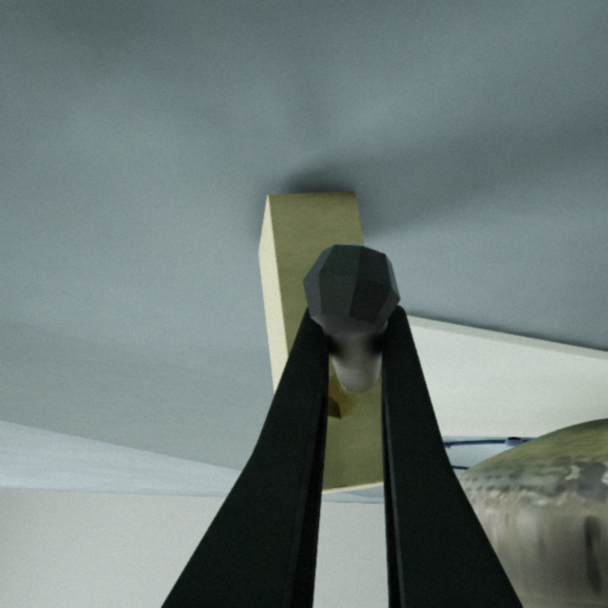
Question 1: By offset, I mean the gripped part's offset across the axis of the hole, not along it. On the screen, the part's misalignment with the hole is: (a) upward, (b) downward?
(a) upward
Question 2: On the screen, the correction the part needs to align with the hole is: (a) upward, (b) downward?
(b) downward
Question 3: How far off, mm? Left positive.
-1.9 mm
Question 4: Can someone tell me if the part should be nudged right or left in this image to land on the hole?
It should be nudged left.
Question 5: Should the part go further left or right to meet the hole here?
left
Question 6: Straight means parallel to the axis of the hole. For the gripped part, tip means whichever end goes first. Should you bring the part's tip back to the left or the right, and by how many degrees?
The left, 13°
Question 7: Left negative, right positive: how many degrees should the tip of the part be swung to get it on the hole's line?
-13°
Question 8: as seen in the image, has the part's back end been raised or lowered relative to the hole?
it's been lowered.
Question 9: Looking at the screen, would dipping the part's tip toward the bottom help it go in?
Yes
